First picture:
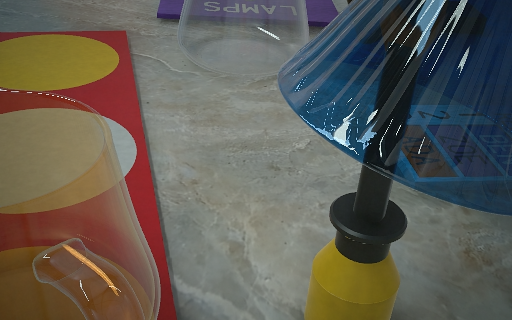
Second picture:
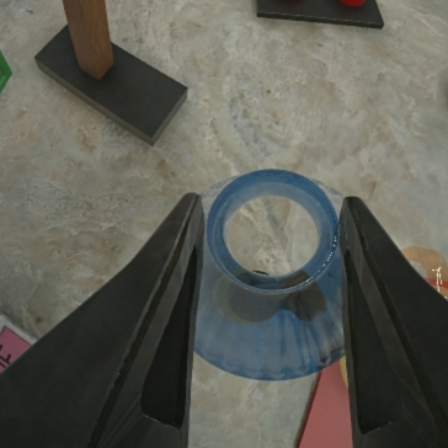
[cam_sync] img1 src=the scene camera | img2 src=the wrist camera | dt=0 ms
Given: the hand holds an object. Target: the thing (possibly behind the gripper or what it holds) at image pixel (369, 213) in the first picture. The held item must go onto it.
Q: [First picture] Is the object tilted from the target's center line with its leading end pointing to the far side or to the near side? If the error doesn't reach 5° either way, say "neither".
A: near side
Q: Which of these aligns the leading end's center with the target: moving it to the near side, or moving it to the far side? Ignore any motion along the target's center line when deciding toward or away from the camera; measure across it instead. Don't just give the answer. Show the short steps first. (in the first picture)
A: Leading end at (417, 125), target at (369, 213)
Gap along the axis ≈ 42.4 mm
Pushed straight on, it lands at (391, 228)
Its miss has a component of 9.1 px to the near side
Scale that way ≈ 1.6 px/mm
Offset = 9.1 / 1.6 = 5.7 mm
Answer: far side
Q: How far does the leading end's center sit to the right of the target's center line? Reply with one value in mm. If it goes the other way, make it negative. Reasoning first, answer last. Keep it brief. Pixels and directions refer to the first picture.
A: Leading end at (417, 125), target at (369, 213)
Gap along the axis ≈ 42.4 mm
Pushed straight on, it lands at (391, 228)
Its miss has a component of 25.6 px right
Scale that way ≈ 2.79 px/mm
Offset = 25.6 / 2.79 = 9.2 mm
Answer: +9.2
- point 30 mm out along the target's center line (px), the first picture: (384, 144)
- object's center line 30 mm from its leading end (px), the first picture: (460, 39)
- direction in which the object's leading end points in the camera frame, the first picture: [-0.31, 0.83, 0.46]
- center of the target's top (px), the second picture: (255, 296)
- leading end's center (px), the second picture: (271, 272)
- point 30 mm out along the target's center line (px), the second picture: (269, 296)
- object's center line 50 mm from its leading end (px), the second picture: (271, 250)
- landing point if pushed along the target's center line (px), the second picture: (252, 277)
